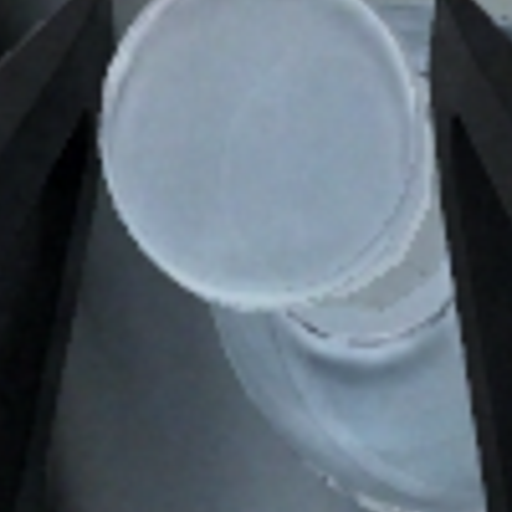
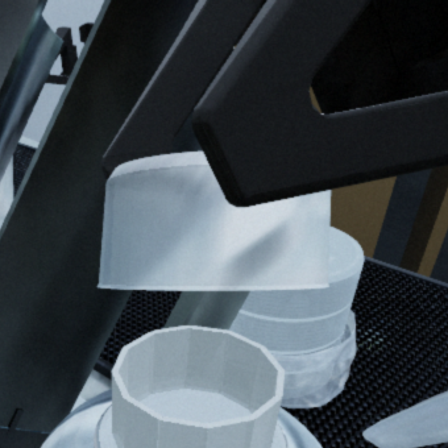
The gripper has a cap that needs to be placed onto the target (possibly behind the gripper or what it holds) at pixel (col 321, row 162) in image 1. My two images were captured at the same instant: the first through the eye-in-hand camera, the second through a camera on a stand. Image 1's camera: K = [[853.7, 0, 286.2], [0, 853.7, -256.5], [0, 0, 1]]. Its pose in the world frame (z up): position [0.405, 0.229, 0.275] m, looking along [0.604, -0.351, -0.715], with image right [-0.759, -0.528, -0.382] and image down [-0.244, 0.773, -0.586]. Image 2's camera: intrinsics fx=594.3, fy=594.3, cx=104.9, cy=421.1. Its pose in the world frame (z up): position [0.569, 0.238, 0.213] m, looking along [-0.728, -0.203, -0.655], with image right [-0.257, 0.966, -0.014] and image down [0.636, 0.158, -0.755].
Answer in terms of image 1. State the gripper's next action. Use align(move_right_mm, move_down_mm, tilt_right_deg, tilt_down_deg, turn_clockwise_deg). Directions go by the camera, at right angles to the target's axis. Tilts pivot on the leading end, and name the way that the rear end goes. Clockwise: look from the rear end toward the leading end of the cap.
align(0.4, -0.2, -24, -9, 0)
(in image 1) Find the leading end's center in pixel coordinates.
(268, 130)
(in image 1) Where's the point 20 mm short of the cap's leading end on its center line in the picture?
(272, 111)
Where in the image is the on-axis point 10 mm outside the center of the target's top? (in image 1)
(297, 146)
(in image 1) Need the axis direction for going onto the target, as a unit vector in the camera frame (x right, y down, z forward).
[0.38, 0.59, 0.72]
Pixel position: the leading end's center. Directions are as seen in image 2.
(209, 286)
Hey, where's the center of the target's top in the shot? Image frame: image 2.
(197, 370)
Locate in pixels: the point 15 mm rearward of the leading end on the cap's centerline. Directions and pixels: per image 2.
(212, 201)
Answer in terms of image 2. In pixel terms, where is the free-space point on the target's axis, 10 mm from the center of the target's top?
(202, 330)
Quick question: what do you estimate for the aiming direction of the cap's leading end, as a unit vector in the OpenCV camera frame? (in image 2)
[0.01, 0.97, 0.25]
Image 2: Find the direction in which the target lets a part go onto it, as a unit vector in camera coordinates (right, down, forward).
[0.01, 0.76, 0.66]
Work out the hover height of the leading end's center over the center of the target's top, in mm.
20.0 mm
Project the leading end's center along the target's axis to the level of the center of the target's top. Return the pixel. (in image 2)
(199, 371)
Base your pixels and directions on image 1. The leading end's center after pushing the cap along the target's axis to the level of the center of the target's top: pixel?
(318, 163)
